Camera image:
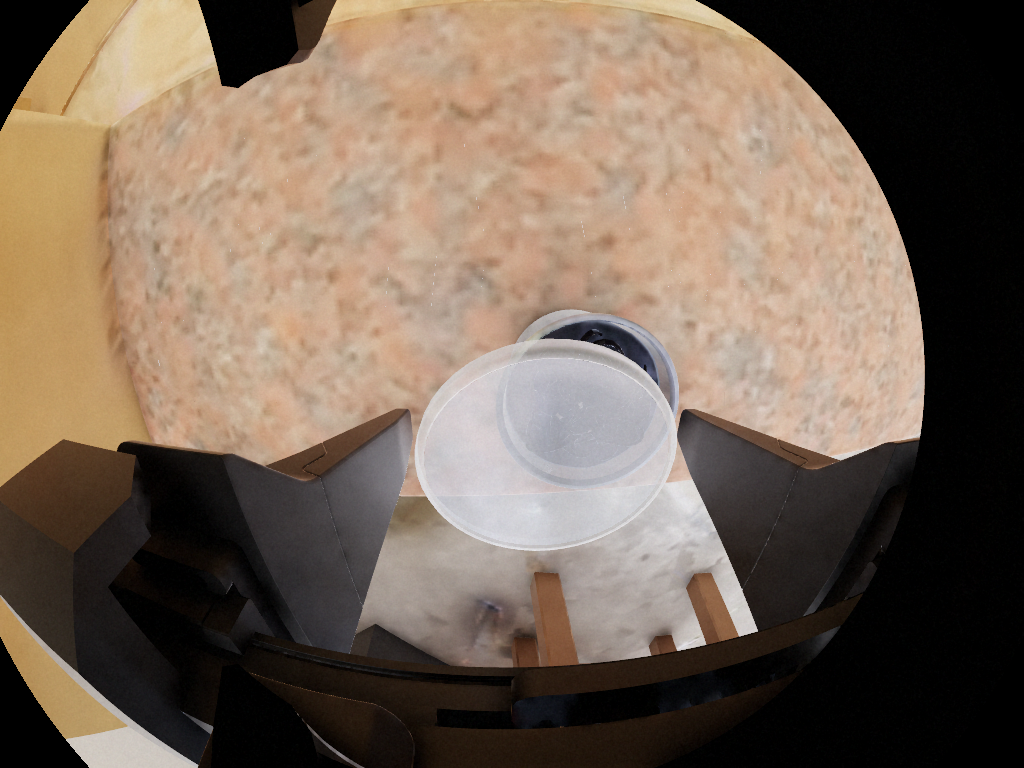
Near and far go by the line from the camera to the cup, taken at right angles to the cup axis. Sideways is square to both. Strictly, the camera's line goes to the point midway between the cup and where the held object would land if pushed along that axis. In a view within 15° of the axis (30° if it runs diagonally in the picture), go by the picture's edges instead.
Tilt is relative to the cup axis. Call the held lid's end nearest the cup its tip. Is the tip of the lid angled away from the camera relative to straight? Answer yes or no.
no

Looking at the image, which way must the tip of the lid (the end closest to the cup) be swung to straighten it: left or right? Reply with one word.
left

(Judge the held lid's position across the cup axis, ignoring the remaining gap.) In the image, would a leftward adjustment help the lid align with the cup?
No

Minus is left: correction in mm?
21.0 mm

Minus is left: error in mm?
-21.0 mm
